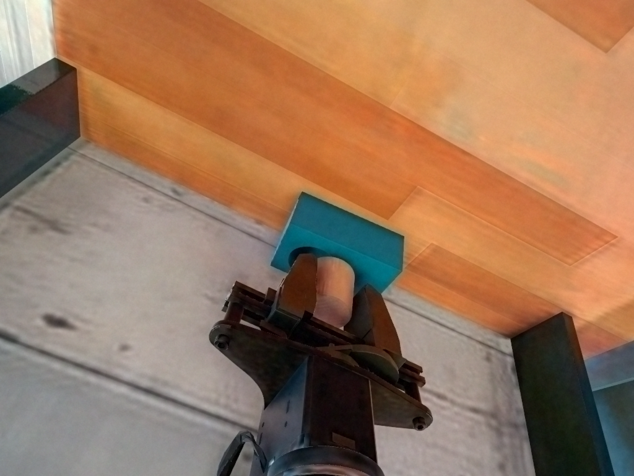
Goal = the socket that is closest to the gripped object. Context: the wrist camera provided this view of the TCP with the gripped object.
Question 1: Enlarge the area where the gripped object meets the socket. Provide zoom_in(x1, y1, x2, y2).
zoom_in(270, 210, 420, 360)
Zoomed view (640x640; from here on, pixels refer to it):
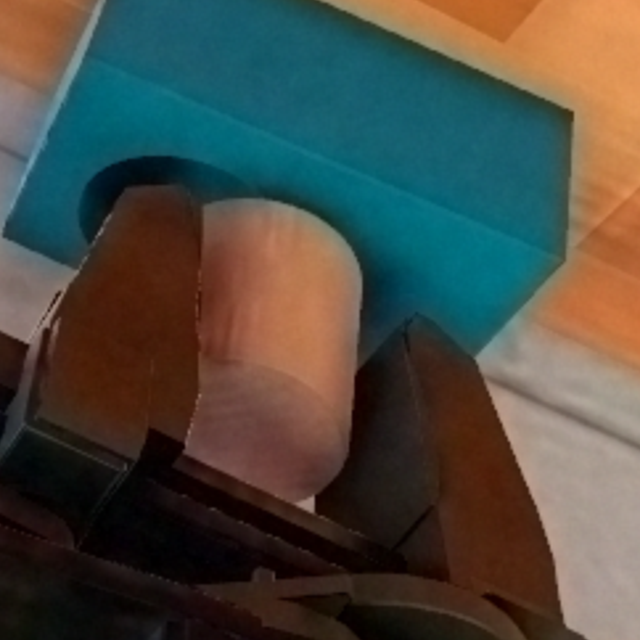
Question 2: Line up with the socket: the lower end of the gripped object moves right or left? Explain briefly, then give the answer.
Leading end at (257, 274), socket at (180, 231)
Gap along the axis ≈ 4.6 mm
Pushed straight in, it lands at (262, 249)
Its miss has a component of 84.3 px right
Scale that way ≈ 7.19 px/mm
Offset = 84.3 / 7.19 = 11.7 mm
=> left
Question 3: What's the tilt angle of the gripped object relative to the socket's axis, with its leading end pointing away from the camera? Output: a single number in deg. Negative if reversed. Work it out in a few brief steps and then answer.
Leading end at (257, 274)
20 mm back along its center line: (239, 384)
If it were straight, that would be at (229, 392)
The difference has a component of 9.4 px closer to the camera
At about 4.59 px/mm, that's 9.4 / 4.59 = 2.0 mm
Its back end leans asin(2.0 / 20) = 6° that way, so its leading end points farther from the camera
=> +6
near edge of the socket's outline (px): (196, 160)
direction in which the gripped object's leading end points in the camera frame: [0.14, -0.62, 0.77]
